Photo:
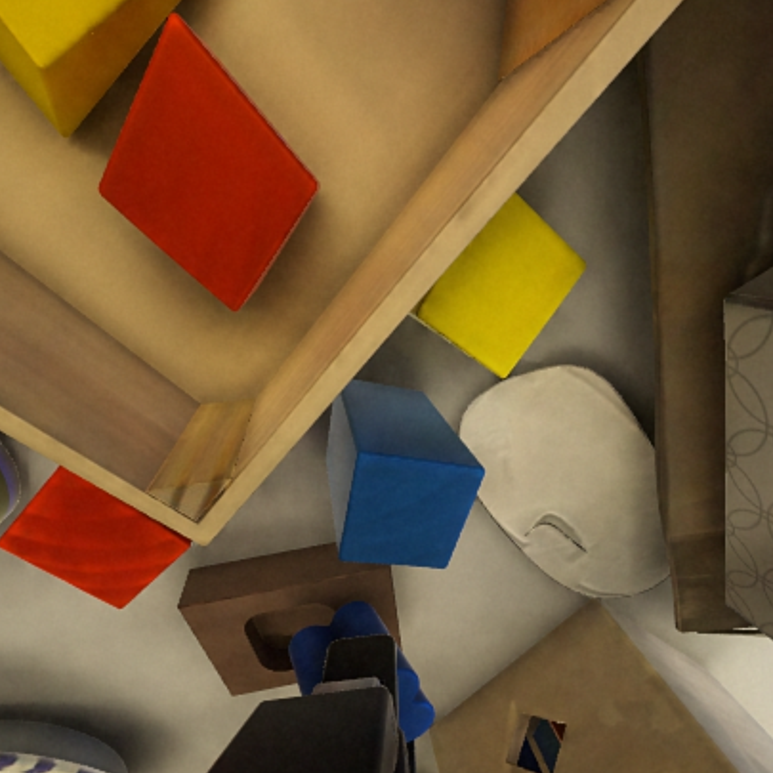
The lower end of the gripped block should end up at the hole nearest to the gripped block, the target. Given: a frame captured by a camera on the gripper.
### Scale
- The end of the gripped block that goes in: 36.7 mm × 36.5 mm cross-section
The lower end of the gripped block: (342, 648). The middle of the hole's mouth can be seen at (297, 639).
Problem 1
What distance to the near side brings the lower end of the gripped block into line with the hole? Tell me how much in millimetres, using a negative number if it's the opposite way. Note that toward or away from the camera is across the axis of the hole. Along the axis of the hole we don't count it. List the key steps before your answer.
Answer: Leading end at (342, 648), hole at (297, 639)
Gap along the axis ≈ 11.2 mm
Pushed straight in, it lands at (340, 627)
Its miss has a component of 9.3 px to the near side
Scale that way ≈ 1.64 px/mm
Offset = 9.3 / 1.64 = 5.7 mm
Answer: -5.7
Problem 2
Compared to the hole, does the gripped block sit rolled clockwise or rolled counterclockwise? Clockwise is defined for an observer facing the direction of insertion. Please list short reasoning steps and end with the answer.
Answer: Across its leading end, its midline runs from (301, 672) to (381, 624)
Matched to the hole, that would run from (298, 665) to (384, 631)
So it's rolled about 12° counterclockwise
Answer: Counterclockwise
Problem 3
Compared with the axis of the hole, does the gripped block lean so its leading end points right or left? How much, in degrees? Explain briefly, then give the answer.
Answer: Leading end at (342, 648)
10 mm back along its center line: (350, 663)
If it were straight, that would be at (344, 668)
The difference has a component of 6.0 px right
At about 2.66 px/mm, that's 6.0 / 2.66 = 2.3 mm
Its back end leans asin(2.3 / 10) = 13° that way, so its leading end points left
Answer: Left, 13 degrees
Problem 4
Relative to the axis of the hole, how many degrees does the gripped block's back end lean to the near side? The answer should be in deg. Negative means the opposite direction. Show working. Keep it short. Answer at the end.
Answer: Leading end at (342, 648)
10 mm back along its center line: (350, 663)
If it were straight, that would be at (344, 668)
The difference has a component of 3.4 px to the near side
At about 1.69 px/mm, that's 3.4 / 1.69 = 2.0 mm
Its back end leans asin(2.0 / 10) = 12° that way, so its leading end points to the far side
Answer: 12
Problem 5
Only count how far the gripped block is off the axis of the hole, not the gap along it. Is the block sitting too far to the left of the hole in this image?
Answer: No
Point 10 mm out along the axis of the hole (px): (297, 658)
